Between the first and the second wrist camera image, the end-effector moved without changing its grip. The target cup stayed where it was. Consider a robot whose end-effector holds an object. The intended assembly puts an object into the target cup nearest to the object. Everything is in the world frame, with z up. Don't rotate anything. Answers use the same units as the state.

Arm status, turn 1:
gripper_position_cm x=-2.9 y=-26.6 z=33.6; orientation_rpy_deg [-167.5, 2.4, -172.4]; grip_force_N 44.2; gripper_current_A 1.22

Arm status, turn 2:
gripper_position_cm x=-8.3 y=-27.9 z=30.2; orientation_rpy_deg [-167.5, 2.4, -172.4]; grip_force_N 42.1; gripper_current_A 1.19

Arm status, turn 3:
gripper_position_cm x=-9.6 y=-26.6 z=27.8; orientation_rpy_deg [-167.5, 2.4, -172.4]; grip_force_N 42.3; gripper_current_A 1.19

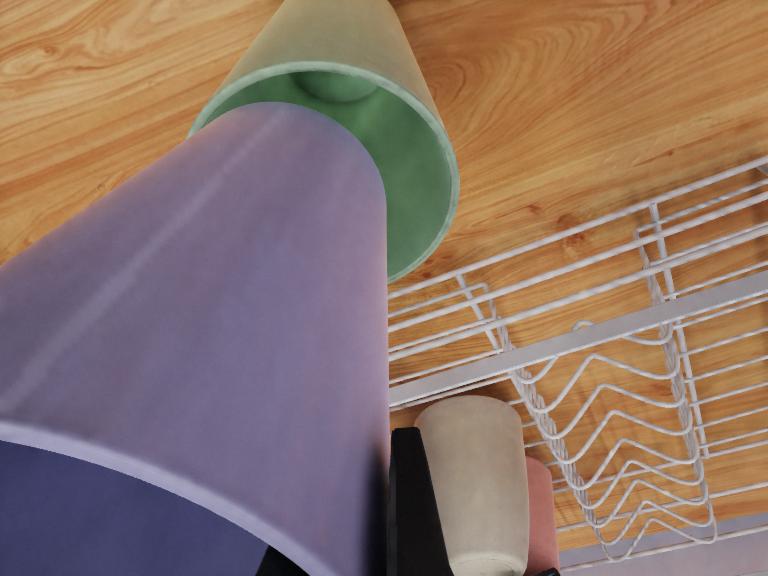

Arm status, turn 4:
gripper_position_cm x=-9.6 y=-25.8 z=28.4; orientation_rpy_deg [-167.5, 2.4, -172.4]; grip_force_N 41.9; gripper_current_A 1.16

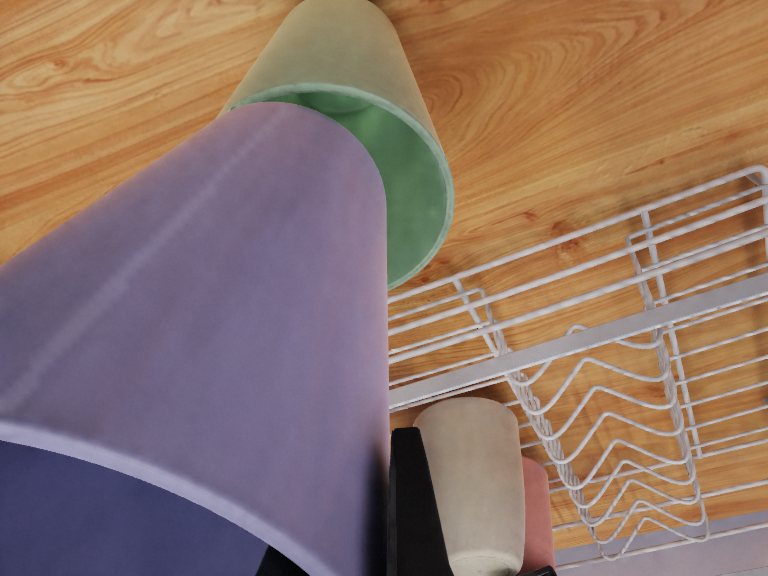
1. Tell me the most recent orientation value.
[-167.5, 2.4, -172.4]

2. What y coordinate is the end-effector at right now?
-25.8 cm
